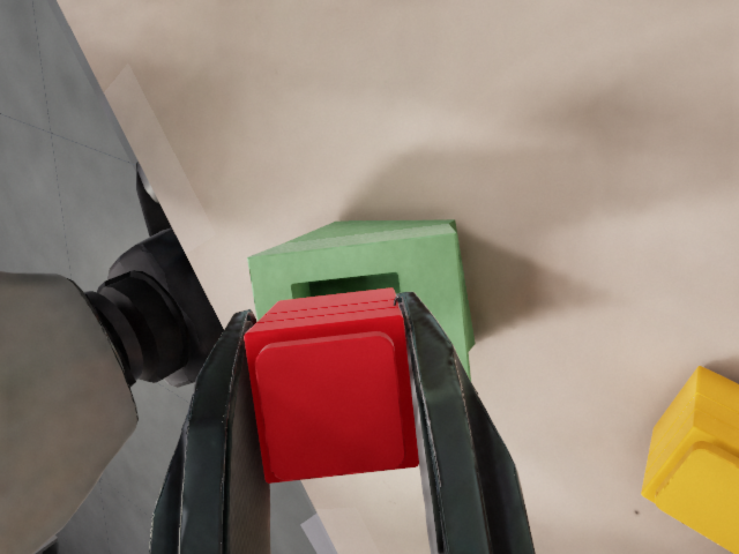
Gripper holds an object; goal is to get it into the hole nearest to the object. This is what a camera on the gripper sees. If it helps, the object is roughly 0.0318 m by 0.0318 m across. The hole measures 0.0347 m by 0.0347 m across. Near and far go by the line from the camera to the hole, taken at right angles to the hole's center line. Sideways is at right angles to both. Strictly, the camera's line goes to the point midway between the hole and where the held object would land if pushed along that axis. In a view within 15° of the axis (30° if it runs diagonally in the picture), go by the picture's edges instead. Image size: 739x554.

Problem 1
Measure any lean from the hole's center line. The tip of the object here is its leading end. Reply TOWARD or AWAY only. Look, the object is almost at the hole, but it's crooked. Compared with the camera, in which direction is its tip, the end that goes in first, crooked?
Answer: AWAY
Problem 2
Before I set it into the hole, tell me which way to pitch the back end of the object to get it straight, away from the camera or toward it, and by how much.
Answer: Away from the camera by 4°
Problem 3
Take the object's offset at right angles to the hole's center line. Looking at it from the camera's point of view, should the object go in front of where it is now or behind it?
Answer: behind
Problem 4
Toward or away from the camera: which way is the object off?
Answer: Toward the camera
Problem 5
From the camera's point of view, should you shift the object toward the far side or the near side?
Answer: The far side
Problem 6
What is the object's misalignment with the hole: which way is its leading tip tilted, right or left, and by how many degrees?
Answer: Left, 4 degrees
